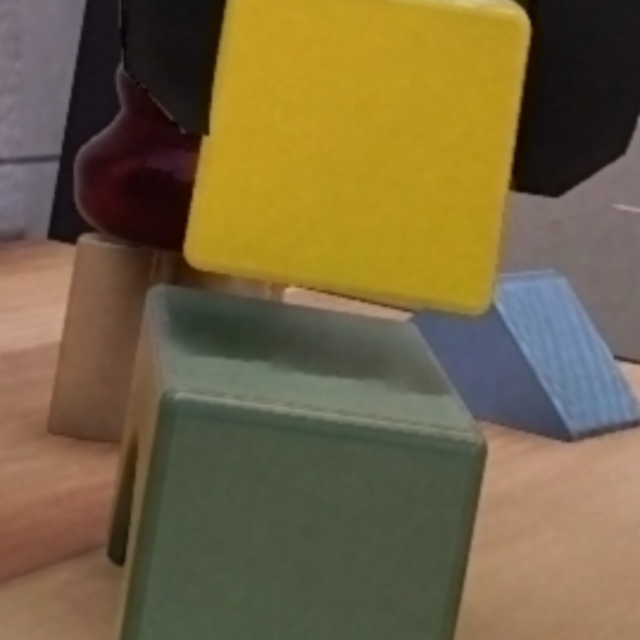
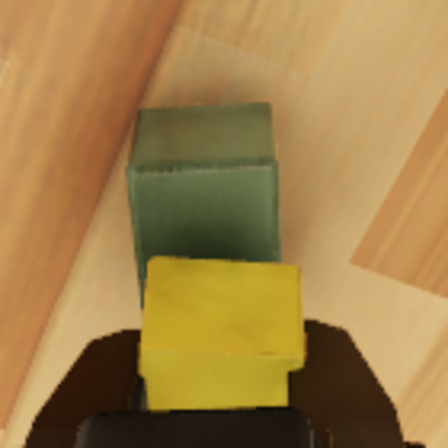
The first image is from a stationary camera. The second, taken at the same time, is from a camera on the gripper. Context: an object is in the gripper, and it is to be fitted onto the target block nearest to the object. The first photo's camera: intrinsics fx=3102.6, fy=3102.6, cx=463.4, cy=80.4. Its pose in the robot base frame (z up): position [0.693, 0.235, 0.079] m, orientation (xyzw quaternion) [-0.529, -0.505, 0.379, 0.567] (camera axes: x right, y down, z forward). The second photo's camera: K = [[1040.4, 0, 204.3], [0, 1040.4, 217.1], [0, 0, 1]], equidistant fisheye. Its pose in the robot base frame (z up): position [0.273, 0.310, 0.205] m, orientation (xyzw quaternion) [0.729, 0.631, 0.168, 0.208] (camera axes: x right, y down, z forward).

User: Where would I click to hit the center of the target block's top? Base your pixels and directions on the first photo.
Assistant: [304, 350]
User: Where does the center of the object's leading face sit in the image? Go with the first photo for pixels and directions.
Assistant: [340, 271]
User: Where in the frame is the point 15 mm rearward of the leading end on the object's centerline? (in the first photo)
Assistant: [365, 121]
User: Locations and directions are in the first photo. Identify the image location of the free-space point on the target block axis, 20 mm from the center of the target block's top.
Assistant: [339, 150]
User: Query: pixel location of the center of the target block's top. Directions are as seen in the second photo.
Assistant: [210, 295]
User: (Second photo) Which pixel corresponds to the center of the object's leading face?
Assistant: [221, 318]
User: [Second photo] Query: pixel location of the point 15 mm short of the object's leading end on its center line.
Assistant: [220, 366]
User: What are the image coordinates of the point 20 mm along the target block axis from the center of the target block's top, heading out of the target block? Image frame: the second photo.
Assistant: [209, 355]
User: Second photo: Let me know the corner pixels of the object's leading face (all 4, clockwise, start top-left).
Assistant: [149, 254], [301, 262], [286, 377], [146, 370]
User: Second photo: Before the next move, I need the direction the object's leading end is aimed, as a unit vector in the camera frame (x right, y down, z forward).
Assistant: [0.02, -0.52, 0.85]
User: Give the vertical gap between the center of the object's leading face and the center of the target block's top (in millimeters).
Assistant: 8.3
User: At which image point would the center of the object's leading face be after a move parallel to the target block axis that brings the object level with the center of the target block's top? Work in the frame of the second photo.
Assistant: [221, 295]
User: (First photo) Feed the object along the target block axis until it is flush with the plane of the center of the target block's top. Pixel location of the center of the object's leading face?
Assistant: [326, 353]
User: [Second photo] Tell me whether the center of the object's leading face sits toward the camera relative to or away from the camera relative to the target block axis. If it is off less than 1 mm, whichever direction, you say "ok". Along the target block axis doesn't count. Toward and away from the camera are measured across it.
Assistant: ok
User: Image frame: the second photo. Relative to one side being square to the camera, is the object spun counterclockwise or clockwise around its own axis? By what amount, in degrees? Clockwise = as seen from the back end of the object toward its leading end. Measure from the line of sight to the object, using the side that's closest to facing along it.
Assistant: 3° clockwise
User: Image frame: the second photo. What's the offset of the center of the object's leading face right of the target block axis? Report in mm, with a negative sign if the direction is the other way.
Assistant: 2.2
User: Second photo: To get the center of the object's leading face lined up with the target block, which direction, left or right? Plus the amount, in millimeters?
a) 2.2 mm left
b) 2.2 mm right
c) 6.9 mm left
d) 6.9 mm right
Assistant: a
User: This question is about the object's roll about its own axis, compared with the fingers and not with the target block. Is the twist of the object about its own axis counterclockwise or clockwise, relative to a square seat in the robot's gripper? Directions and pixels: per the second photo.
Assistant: clockwise
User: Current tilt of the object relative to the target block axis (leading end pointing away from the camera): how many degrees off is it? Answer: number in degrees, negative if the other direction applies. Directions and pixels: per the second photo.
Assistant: -1
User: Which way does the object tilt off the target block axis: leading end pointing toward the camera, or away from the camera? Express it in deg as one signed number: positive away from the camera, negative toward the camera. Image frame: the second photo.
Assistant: -1
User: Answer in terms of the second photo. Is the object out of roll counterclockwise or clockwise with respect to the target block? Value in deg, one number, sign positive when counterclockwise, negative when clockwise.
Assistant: -7
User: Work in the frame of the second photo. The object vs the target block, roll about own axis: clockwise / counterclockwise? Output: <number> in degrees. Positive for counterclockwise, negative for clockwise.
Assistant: -7
